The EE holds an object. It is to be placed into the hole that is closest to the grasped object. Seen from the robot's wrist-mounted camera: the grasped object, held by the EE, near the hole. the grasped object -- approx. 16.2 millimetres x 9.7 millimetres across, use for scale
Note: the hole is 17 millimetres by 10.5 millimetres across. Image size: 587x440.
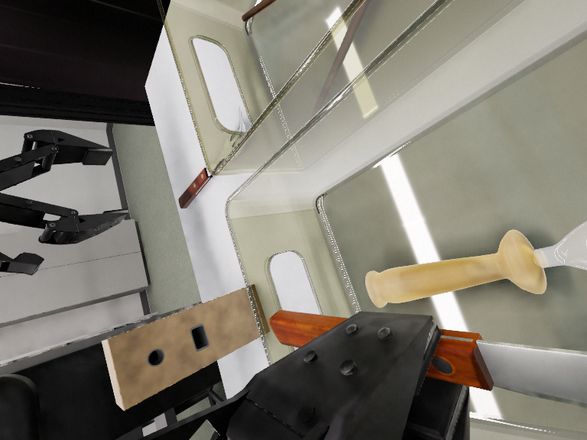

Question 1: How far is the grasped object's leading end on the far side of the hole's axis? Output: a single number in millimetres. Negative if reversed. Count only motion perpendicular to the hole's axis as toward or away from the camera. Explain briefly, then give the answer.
Leading end at [279, 326], hole at [199, 337]
Gap along the axis ≈ 124.7 mm
Pushed straight in, it lands at [197, 336]
Its miss has a component of 2.3 px nearer to the camera
Scale that way ≈ 1.17 px/mm
Offset = 2.3 / 1.17 = 2.0 mm
Final answer: -2.0
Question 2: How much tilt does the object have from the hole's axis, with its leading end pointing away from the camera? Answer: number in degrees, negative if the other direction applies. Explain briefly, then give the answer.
Leading end at [279, 326]
50 mm back along its center line: [349, 338]
If it were straight, that would be at [349, 318]
The difference has a component of 2.4 px nearer to the camera
At about 1.71 px/mm, that's 2.4 / 1.71 = 1.4 mm
Its rear end leans asin(1.4 / 50) = 2° that way, so its leading end points further from the camera
Final answer: 2
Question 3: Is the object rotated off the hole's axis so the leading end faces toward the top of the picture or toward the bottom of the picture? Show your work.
Leading end at [279, 326]
50 mm back along its center line: [349, 338]
If it were straight, that would be at [349, 318]
The difference has a component of 20.4 px toward the bottom of the picture
At about 2.72 px/mm, that's 20.4 / 2.72 = 7.5 mm
Its rear end leans asin(7.5 / 50) = 9° that way, so its leading end points toward the top of the picture
Final answer: up
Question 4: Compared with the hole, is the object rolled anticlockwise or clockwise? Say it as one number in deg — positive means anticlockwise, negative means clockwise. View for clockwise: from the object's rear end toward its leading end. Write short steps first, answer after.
Across its leading end, its midline runs from [273, 332] to [285, 320]
Matched to the hole, that would run from [272, 330] to [286, 322]
So it's rolled about 16° anticlockwise
Final answer: 16
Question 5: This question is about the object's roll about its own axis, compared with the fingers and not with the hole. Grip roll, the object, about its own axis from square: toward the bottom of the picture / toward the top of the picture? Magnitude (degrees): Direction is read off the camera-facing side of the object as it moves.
4 degrees up
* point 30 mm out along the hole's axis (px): [213, 335]
